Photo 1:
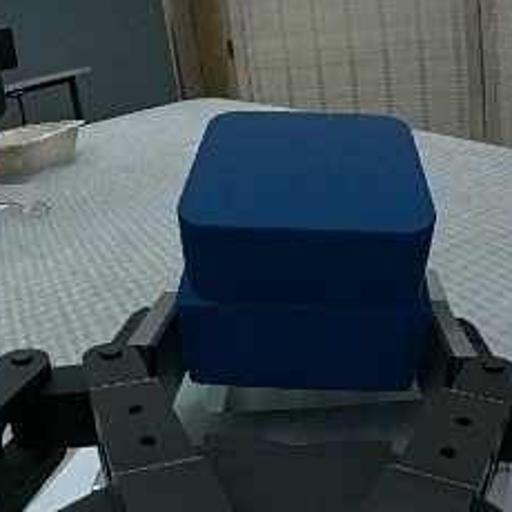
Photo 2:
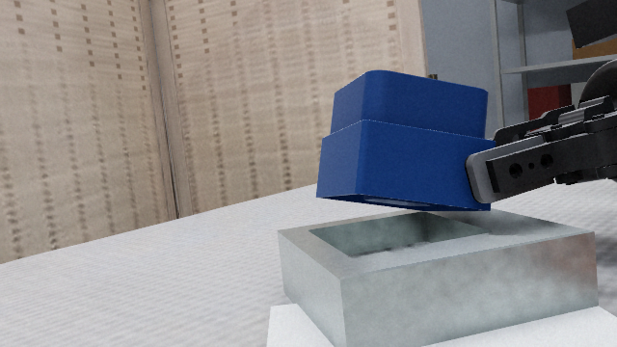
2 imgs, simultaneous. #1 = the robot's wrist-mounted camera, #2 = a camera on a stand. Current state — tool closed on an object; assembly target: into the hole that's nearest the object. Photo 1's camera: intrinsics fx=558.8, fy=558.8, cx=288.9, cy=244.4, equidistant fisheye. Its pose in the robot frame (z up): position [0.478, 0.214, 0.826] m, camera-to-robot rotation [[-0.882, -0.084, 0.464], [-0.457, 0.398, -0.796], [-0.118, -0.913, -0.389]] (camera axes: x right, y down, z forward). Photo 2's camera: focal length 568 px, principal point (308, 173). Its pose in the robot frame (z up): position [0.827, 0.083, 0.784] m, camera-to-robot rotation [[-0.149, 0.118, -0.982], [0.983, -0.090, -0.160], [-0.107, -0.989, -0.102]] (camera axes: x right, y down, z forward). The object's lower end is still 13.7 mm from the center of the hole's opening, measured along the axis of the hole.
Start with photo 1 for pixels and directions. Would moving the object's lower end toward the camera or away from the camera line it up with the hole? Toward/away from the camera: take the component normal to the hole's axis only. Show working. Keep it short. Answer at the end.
Photo 1: lower end at (303, 309), hole at (319, 341)
Photo 2: lower end at (396, 203), hole at (392, 230)
Let g be the gap along the axis, d the offset away from photo 1's camera, and s the offset to the right in photo 1
s ≈ -3.9 mm
In photo 1 it looks 10.8 mm out along the axis: 0.84 g + 0.55 d + 0.01 s = 10.8
In photo 2 it looks 3.0 mm across the axis (right is positive): -0.89 d - 0.46 s = 3.0
Solving: g = 13.8 mm, d = -1.4 mm
=> away
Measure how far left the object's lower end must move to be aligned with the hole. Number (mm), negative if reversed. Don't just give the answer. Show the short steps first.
Lower end at (303, 309), hole at (319, 341)
Gap along the axis ≈ 13.7 mm
Pushed straight in, it lands at (308, 344)
Its miss has a component of 11.8 px left
Scale that way ≈ 3.01 px/mm
Offset = 11.8 / 3.01 = 3.9 mm
=> -3.9
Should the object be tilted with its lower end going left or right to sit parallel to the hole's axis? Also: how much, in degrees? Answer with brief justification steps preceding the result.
Lower end at (303, 309)
50 mm back along its center line: (307, 174)
If it were straight, that would be at (284, 156)
The difference has a component of 20.7 px right
At about 3.65 px/mm, that's 20.7 / 3.65 = 5.7 mm
Its rear end leans asin(5.7 / 50) = 7° that way, so its lower end points left
=> right, 7°
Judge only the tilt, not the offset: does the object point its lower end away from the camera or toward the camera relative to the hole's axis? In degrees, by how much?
away, 16°
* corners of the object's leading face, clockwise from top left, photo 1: (218, 243), (393, 249), (413, 391), (188, 383)
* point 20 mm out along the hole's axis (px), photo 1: (313, 288)
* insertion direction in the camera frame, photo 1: [0.12, 0.91, 0.39]
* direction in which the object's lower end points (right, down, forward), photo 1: [-0.01, 0.78, 0.62]
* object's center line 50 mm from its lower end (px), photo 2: (405, 101)
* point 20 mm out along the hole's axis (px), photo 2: (388, 190)
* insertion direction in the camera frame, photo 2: [0.11, 0.99, 0.10]
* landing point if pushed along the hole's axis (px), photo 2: (398, 231)
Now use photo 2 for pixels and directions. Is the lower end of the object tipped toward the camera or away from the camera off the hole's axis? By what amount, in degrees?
toward, 13°
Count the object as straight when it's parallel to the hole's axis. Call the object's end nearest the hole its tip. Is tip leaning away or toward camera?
toward
